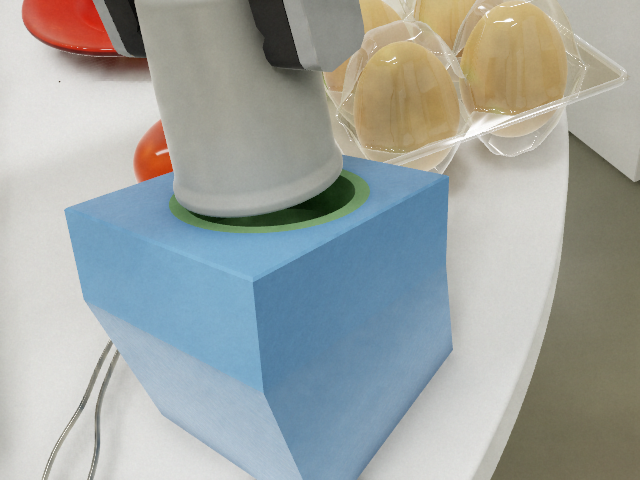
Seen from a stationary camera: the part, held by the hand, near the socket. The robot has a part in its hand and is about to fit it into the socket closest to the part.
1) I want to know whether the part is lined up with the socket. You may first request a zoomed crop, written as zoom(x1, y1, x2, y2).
zoom(80, 0, 450, 370)
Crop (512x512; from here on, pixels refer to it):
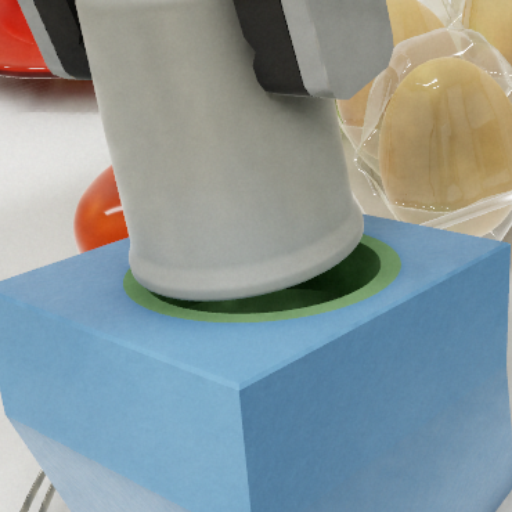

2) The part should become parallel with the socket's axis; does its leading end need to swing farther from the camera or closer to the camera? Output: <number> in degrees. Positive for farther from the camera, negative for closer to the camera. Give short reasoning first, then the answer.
If it were straight, the part would be seen about 72° from end-on
It's seen about 66° from end-on
Its back end leans 72 - 66 = 6° closer to the camera, so its leading end points farther from the camera
=> -6

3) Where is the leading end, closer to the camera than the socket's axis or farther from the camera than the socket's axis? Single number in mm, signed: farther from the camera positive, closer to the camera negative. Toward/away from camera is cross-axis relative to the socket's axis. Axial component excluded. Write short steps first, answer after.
Leading end at [248, 244], socket at [262, 267]
Gap along the axis ≈ 5.1 mm
Pushed straight in, it lands at [250, 269]
Its miss has a component of 0.9 px closer to the camera
Scale that way ≈ 1.73 px/mm
Offset = 0.9 / 1.73 = 0.5 mm
=> -0.5

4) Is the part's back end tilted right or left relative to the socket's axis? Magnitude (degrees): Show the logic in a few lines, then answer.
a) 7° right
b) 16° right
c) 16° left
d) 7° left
Leading end at [248, 244]
30 mm back along its center line: [215, 93]
If it were straight, that would be at [234, 87]
The difference has a component of 18.8 px left
At about 5.58 px/mm, that's 18.8 / 5.58 = 3.4 mm
Its back end leans asin(3.4 / 30) = 7° that way, so its leading end points right
=> d
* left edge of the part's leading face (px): [132, 265]
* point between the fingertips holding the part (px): [213, 80]
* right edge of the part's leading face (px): [363, 223]
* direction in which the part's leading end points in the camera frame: [0.15, 0.85, 0.51]
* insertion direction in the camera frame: [0.05, 0.91, 0.41]
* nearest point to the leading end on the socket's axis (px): [260, 242]
